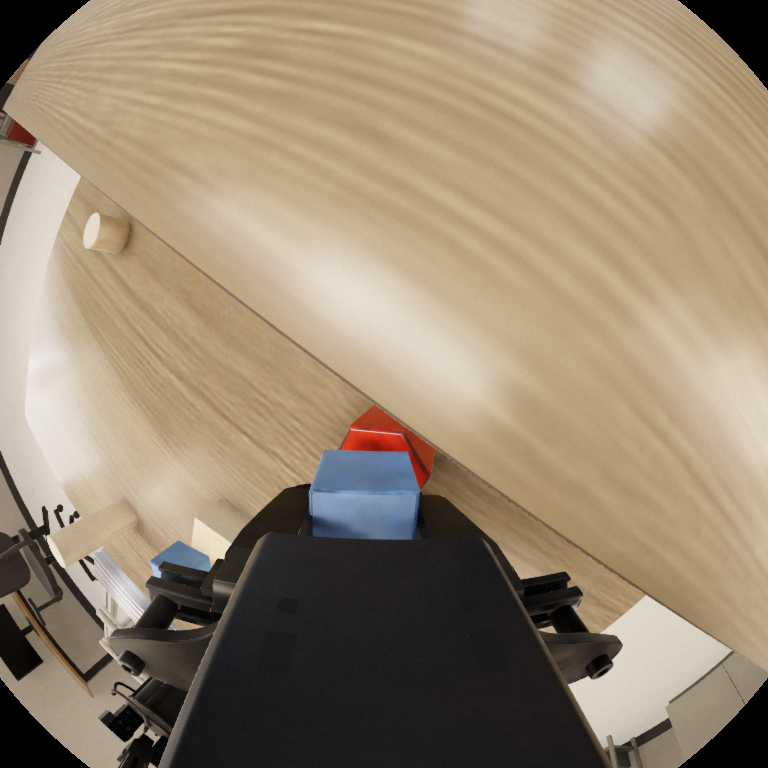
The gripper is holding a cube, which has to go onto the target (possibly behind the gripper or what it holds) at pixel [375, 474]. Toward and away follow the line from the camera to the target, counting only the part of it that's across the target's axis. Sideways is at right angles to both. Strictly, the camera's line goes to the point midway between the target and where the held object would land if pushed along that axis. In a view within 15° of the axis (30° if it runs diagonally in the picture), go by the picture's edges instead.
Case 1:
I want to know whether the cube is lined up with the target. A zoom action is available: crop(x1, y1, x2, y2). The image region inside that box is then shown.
crop(280, 340, 480, 540)
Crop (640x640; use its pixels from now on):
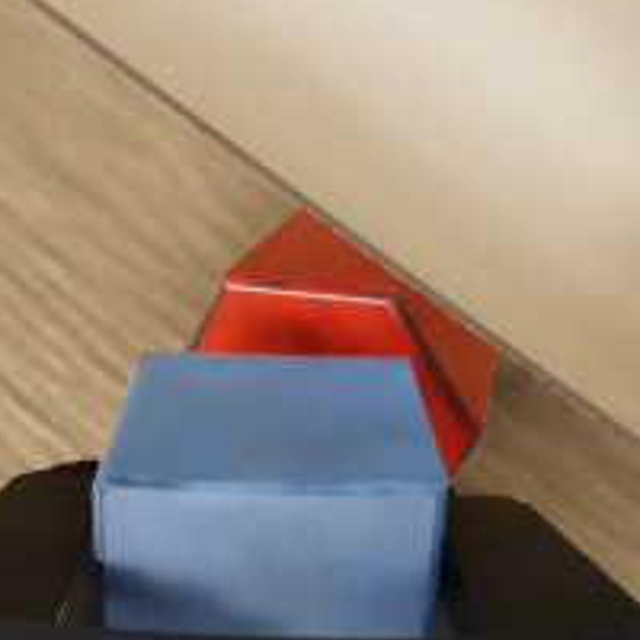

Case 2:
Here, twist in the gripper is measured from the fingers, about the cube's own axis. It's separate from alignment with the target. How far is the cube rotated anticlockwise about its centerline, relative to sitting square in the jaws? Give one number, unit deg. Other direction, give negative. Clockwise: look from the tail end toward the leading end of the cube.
0

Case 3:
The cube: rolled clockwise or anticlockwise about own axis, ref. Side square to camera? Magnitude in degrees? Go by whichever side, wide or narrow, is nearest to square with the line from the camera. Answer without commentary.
1° clockwise

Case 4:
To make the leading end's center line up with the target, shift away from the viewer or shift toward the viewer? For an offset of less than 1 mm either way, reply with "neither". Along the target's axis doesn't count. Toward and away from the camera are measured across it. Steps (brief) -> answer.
Leading end at (268, 481), target at (306, 429)
Gap along the axis ≈ 18.3 mm
Pushed straight on, it lands at (307, 417)
Its miss has a component of 11.0 px toward the viewer
Scale that way ≈ 7.21 px/mm
Offset = 11.0 / 7.21 = 1.5 mm
Answer: Away

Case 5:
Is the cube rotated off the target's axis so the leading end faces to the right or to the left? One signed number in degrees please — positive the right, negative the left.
-13

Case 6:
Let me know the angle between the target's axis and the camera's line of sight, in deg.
27

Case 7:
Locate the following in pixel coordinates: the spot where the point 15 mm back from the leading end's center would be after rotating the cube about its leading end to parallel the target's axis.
(228, 549)

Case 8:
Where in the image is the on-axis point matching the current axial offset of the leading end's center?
(268, 495)
